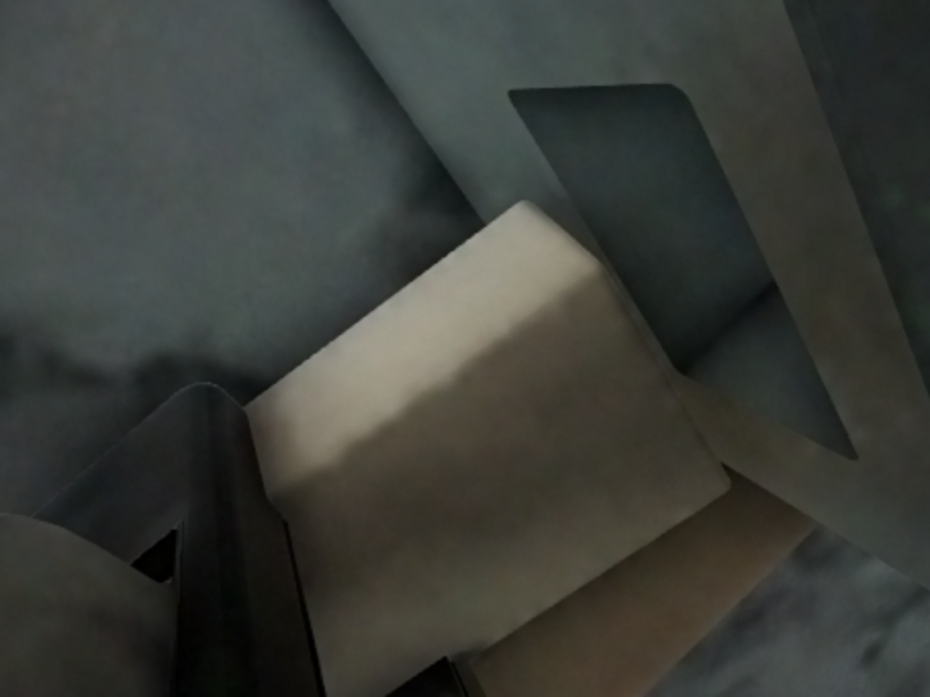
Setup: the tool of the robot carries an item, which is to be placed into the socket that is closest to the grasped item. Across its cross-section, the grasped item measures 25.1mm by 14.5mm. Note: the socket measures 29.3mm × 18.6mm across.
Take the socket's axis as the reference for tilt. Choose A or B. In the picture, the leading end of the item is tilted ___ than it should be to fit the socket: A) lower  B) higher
A

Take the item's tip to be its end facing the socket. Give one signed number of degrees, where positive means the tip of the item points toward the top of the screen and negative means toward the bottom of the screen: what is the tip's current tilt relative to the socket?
-8

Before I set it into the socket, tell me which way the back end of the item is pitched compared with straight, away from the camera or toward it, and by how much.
Away from the camera by 9°

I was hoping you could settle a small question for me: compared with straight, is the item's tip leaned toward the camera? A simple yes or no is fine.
Yes

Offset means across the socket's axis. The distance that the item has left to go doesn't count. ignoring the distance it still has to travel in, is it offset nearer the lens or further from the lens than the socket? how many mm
further from the lens, 8.7 mm

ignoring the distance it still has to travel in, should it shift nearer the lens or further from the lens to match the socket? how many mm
nearer the lens, 8.7 mm

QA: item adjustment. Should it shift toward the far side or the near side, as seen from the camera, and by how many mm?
Near side, 8.7 mm

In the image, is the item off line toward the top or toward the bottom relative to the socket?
Toward the bottom
